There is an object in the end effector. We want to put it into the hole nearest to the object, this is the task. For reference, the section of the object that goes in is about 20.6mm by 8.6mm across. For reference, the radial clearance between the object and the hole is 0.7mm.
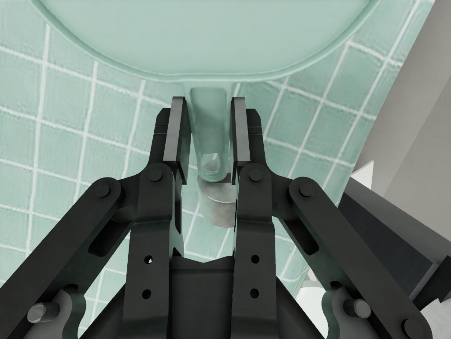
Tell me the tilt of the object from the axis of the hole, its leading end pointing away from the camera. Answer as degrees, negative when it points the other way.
8.7
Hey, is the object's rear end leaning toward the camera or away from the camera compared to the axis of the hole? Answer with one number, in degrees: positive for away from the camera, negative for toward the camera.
-8.7
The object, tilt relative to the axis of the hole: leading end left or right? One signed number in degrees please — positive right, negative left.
1.0
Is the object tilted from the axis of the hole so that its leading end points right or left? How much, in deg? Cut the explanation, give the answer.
right, 1.0 degrees
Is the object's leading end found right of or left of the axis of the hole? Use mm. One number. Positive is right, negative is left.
-10.5
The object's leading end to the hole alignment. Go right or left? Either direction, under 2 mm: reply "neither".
right
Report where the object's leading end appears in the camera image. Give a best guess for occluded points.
[213, 178]
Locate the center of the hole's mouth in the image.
[228, 177]
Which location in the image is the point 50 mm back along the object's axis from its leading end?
[210, 126]
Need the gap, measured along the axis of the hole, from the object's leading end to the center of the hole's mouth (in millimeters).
0.5 mm
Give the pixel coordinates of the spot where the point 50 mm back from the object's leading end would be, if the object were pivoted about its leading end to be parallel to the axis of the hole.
[212, 117]
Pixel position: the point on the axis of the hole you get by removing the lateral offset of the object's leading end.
[228, 177]
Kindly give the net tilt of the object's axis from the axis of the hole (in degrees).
8.7 degrees
